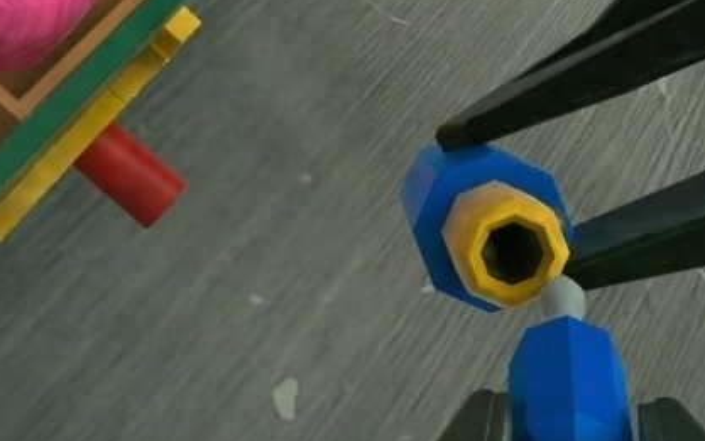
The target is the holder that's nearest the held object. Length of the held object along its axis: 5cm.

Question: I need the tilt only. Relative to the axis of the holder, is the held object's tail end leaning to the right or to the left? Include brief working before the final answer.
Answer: Leading end at (560, 281)
20 mm back along its center line: (566, 382)
If it were straight, that would be at (595, 328)
The difference has a component of 27.3 px to the left
At about 11.93 px/mm, that's 27.3 / 11.93 = 2.3 mm
Its tail end leans asin(2.3 / 20) = 7° that way, so its leading end points to the right
=> Left
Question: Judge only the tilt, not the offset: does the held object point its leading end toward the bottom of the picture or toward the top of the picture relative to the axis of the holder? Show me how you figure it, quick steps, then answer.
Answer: Leading end at (560, 281)
20 mm back along its center line: (566, 382)
If it were straight, that would be at (595, 328)
The difference has a component of 55.5 px toward the bottom of the picture
At about 11.88 px/mm, that's 55.5 / 11.88 = 4.7 mm
Its tail end leans asin(4.7 / 20) = 14° that way, so its leading end points toward the top of the picture
=> Up
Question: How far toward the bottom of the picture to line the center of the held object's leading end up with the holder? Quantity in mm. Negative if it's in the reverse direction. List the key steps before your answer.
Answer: Leading end at (560, 281), holder at (514, 254)
Gap along the axis ≈ 1.3 mm
Pushed straight in, it lands at (558, 279)
Its miss has a component of 25.1 px toward the bottom of the picture
Scale that way ≈ 10.01 px/mm
Offset = 25.1 / 10.01 = 2.5 mm
=> -2.5
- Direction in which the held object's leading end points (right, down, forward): [0.05, -0.28, 0.96]
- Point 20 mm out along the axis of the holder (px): (540, 296)
